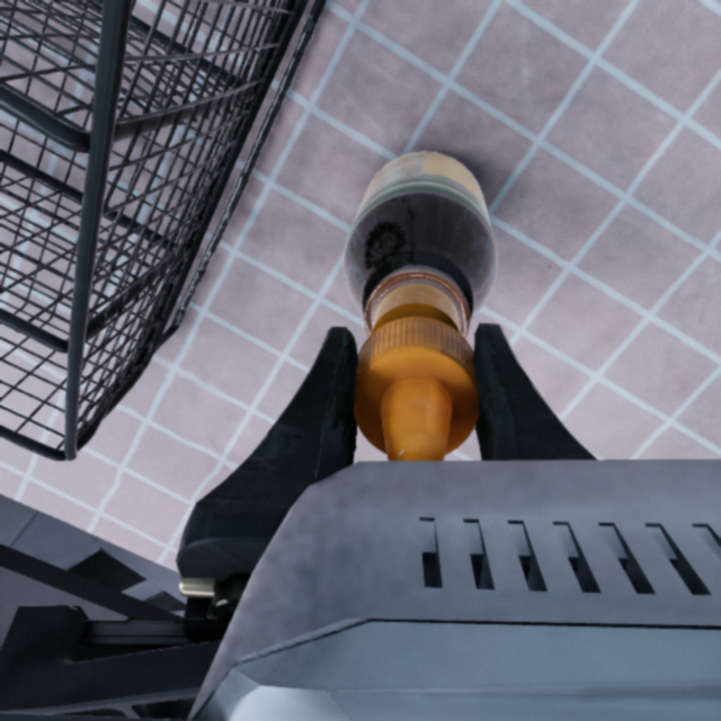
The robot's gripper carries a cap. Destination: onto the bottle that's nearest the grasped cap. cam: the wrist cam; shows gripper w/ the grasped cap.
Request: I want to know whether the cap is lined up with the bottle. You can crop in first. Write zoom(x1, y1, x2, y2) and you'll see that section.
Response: zoom(270, 280, 540, 550)
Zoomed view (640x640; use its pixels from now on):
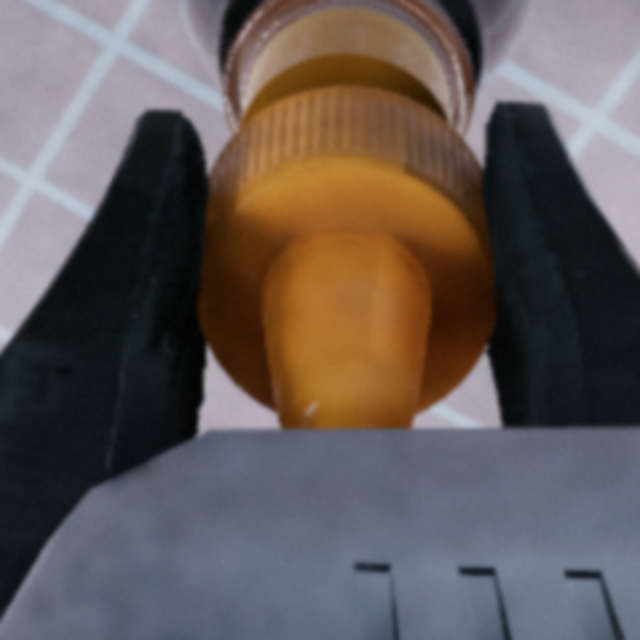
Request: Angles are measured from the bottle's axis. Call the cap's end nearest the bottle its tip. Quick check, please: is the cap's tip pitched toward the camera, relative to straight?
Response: No
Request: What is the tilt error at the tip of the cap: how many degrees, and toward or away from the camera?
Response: 4° away from the camera
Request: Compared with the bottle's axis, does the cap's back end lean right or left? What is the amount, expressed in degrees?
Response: Right, 1°
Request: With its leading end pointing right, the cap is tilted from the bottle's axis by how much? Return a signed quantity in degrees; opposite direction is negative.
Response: -1
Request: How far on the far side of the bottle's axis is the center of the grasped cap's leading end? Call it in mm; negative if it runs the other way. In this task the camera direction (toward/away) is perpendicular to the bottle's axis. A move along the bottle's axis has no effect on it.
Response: 1.5
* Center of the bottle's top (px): (344, 156)
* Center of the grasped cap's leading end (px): (346, 222)
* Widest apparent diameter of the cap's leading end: 293 px
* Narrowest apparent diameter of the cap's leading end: 267 px
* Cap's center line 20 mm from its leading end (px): (344, 303)
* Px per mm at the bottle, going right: 8.7
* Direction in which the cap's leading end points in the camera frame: [0.08, -0.37, 0.92]
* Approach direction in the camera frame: [0.09, -0.44, 0.89]
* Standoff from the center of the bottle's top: 13.8 mm
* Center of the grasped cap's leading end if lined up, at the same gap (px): (341, 210)
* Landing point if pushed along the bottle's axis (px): (348, 168)
